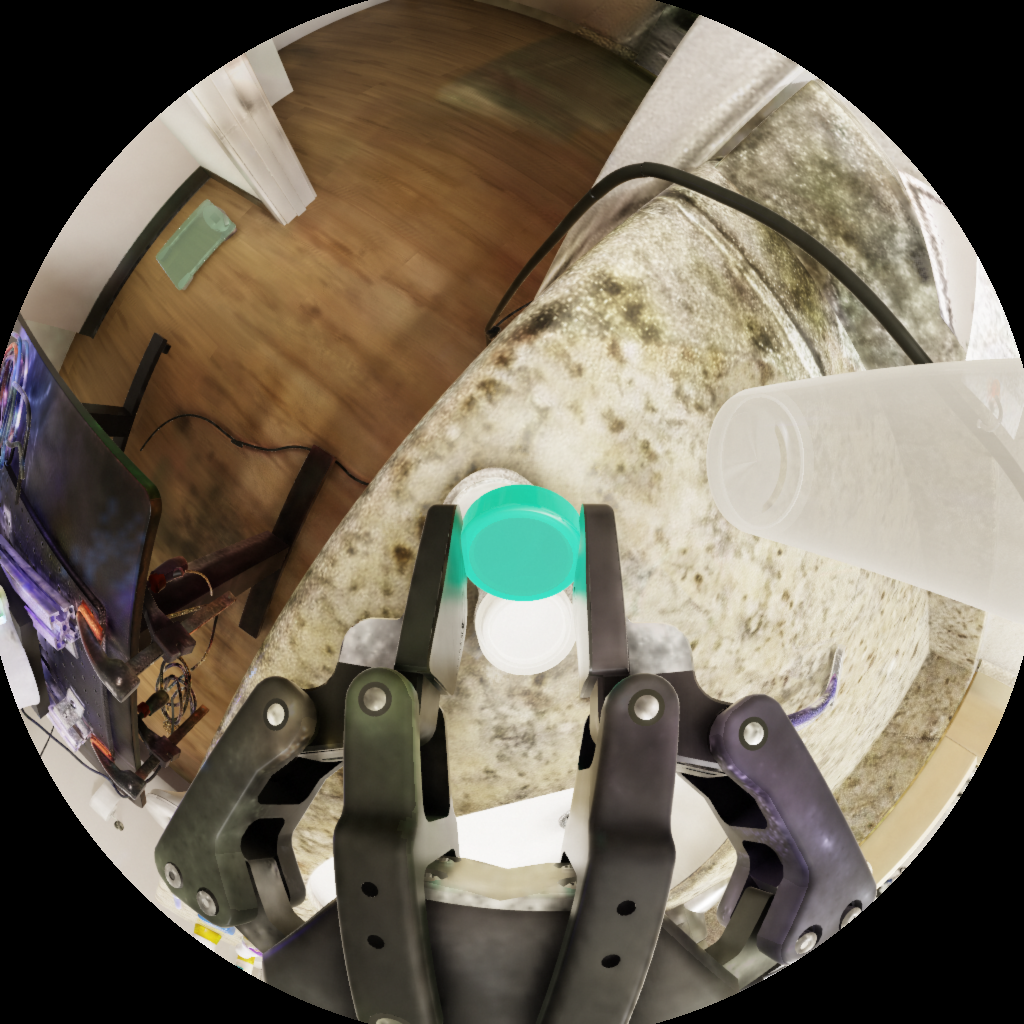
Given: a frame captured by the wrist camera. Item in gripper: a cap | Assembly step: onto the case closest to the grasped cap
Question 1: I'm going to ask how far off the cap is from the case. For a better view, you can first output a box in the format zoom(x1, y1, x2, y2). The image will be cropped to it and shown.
zoom(450, 400, 670, 620)
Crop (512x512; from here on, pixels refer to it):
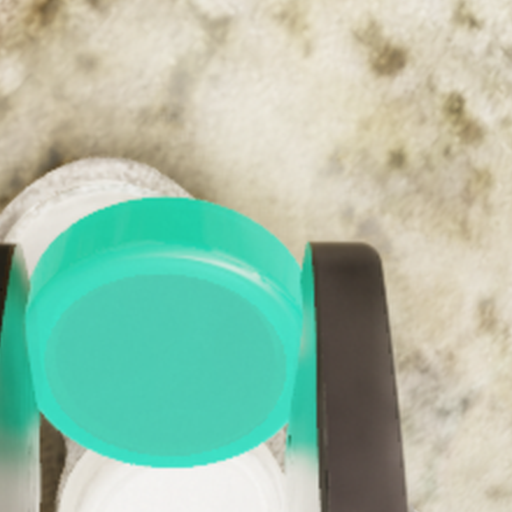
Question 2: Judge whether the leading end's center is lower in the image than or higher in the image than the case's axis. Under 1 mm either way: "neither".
neither
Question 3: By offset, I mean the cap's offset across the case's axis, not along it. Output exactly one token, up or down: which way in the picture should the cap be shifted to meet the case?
up
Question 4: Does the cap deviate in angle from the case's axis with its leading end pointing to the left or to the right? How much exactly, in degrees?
11° right
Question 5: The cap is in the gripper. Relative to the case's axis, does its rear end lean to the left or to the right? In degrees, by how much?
11° left
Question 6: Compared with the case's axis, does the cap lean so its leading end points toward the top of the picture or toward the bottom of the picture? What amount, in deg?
26° up
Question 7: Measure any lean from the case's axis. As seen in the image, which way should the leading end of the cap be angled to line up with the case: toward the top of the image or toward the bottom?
bottom
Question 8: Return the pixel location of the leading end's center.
(168, 320)
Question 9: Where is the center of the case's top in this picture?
(107, 298)
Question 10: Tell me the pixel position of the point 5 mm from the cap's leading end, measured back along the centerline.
(166, 350)
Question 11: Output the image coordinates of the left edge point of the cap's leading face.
(25, 307)
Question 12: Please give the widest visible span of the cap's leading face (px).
287
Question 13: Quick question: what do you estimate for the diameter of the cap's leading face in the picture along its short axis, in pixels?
227
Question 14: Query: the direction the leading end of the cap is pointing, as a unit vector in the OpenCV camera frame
[0.06, -0.56, 0.83]
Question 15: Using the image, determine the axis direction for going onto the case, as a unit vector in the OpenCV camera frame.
[-0.13, -0.14, 0.98]
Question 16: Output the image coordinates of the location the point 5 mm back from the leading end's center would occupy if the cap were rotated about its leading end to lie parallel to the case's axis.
(176, 330)
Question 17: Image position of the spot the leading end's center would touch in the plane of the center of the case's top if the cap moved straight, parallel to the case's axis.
(154, 302)
